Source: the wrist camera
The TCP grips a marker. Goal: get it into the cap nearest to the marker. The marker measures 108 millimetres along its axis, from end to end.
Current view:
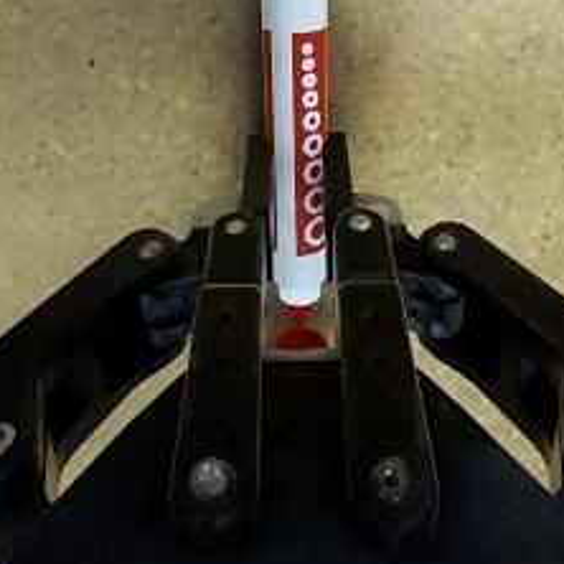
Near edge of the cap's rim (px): (301, 361)
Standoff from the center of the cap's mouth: 6.1 mm
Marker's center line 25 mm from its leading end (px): (298, 245)
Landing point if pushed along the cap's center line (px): (300, 342)

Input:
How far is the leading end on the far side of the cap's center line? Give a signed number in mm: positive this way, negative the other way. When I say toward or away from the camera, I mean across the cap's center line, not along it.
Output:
1.6

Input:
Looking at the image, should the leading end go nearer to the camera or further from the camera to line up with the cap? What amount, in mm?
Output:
1.6 mm nearer
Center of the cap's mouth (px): (300, 345)
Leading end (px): (300, 323)

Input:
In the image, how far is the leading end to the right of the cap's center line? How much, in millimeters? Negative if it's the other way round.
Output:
0.0
